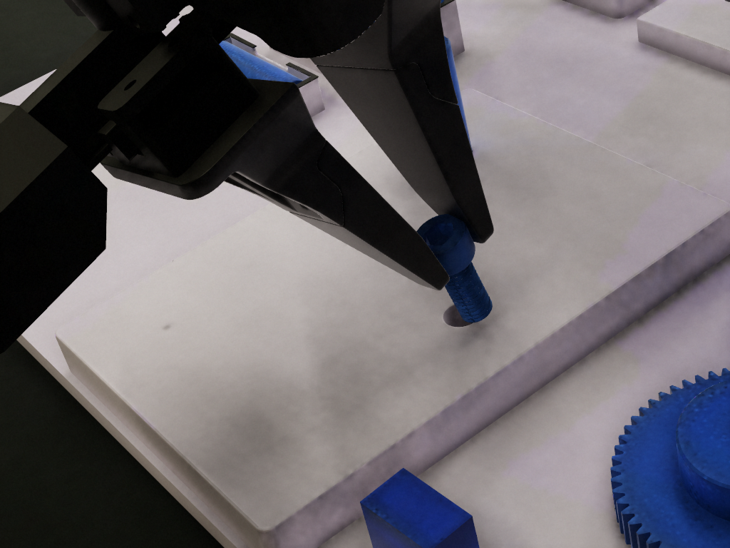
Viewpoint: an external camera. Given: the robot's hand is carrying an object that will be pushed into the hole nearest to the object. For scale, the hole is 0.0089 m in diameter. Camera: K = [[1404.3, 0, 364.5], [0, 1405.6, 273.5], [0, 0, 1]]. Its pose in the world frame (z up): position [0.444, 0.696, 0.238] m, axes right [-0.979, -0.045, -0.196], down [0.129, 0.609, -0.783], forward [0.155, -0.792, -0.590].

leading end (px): [477, 310]
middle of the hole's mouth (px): [461, 314]
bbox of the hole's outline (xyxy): [443, 302, 479, 325]
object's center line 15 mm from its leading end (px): [456, 270]
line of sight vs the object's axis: 44°
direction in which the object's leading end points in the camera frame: [0.37, 0.64, 0.67]
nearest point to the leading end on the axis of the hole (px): [458, 300]
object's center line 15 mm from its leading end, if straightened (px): [467, 261]
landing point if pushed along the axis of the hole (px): [479, 323]
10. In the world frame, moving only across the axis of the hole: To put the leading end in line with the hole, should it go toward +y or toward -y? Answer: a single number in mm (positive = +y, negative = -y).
-4.6
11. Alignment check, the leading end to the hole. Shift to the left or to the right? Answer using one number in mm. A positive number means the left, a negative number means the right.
3.9
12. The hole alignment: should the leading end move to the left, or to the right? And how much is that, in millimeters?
3.9 mm left
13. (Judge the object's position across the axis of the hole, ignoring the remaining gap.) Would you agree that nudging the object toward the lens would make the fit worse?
Yes
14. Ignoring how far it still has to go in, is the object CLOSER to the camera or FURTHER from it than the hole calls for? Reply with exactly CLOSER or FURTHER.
CLOSER
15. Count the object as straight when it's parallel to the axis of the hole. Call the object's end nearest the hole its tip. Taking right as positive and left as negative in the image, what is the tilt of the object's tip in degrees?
11°
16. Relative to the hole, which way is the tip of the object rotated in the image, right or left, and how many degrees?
Right, 11 degrees
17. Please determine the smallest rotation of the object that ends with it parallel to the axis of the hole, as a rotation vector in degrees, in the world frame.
[9, -10, 0]
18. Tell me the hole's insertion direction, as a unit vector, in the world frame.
[0.00, 0.00, -1.00]
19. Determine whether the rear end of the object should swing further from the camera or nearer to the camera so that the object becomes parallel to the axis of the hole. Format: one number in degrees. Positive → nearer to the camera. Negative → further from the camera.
-8
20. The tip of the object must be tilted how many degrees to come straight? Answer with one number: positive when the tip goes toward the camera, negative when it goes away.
+8°
